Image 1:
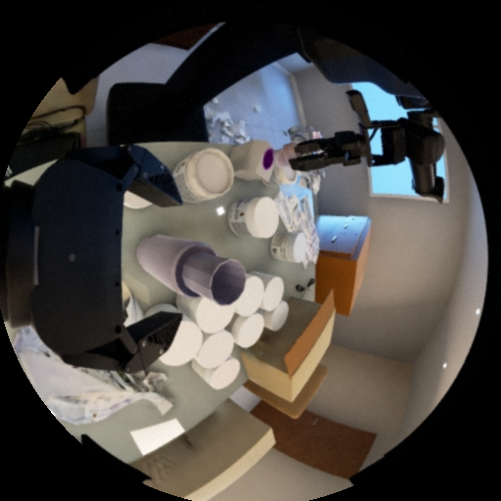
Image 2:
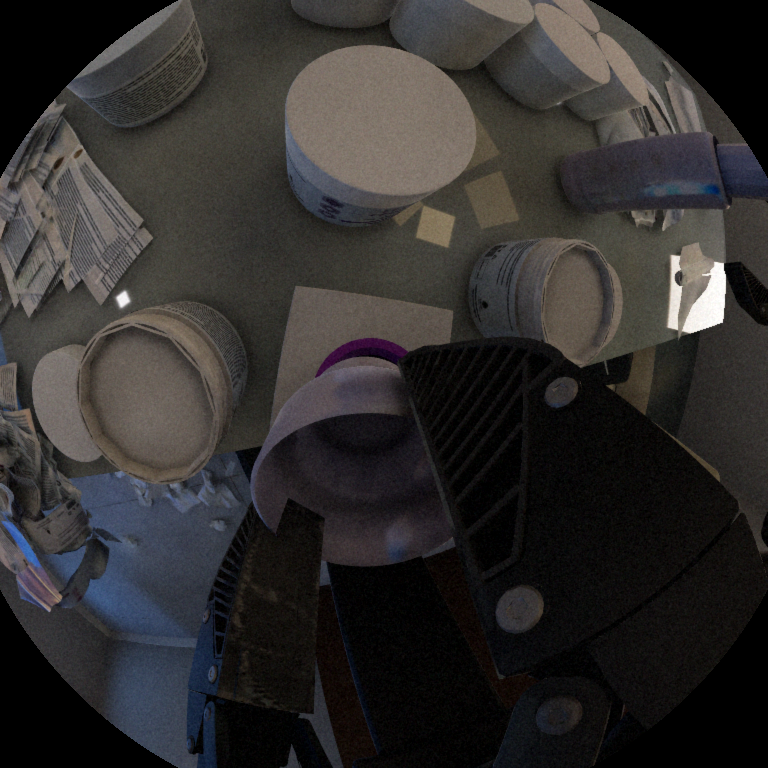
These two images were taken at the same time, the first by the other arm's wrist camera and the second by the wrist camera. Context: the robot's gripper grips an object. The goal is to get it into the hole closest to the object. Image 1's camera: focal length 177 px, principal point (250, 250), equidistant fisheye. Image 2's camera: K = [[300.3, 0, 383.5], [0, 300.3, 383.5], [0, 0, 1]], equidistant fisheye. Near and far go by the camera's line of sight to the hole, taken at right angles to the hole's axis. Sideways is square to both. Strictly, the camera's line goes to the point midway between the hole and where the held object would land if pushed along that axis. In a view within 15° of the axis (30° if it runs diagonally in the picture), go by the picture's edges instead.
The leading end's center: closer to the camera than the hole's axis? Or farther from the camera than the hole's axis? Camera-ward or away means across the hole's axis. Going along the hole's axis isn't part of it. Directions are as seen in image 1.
Farther
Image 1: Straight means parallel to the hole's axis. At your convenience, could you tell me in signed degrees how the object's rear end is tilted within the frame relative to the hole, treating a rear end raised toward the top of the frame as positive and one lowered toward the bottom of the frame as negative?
+28°
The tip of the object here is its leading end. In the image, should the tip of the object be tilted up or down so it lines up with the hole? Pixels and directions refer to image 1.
up
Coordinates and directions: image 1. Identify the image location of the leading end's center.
(276, 159)
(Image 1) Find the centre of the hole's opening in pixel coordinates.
(268, 159)
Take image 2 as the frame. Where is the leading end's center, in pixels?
(364, 406)
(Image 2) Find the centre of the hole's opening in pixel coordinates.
(370, 396)
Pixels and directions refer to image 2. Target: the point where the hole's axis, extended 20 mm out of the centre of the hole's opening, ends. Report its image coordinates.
(371, 396)
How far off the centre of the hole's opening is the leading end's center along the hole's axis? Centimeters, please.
Can't tell exactly at this size: roughly 0.20 to 4.90 cm. A closer look would settle it.
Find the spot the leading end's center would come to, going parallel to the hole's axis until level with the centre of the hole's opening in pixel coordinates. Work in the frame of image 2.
(364, 405)
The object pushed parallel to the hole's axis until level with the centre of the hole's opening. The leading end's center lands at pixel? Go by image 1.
(269, 157)
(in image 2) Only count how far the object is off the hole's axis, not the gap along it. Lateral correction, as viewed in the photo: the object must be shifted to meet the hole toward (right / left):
Right
